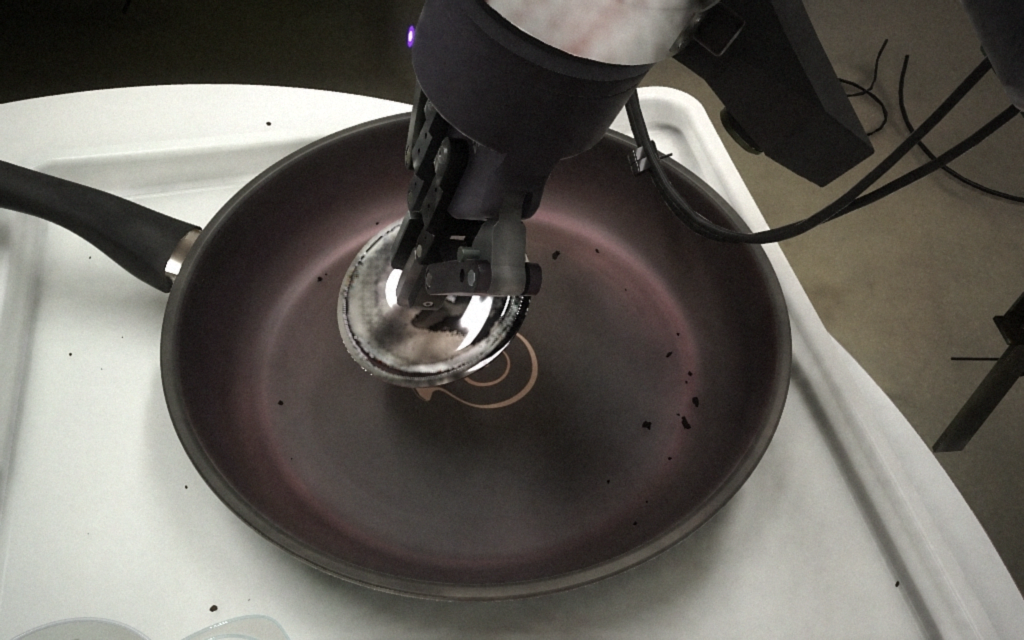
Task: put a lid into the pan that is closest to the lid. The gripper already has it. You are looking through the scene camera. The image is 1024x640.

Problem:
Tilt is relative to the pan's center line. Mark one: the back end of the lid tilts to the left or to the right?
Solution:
left

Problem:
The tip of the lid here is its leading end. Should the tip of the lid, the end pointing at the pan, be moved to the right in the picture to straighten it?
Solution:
No

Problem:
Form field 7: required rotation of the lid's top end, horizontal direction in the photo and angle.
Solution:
Right, 15.2°

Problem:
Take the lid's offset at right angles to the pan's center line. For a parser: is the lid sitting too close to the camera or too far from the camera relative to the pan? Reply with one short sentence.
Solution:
It is too close to the camera.

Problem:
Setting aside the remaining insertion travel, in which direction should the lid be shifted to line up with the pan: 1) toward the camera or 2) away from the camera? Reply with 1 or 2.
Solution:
2

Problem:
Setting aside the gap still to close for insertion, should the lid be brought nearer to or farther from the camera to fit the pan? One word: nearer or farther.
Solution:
farther

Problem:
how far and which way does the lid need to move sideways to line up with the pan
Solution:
23 mm right

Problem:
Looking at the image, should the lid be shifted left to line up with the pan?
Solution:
No

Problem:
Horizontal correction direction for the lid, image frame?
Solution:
right

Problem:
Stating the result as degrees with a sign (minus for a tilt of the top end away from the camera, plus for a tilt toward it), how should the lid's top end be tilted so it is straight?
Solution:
-11.6°

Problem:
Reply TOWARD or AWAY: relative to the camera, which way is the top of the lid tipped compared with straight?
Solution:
TOWARD

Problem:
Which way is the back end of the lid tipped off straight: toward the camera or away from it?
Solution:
The back end is tipped toward the camera.
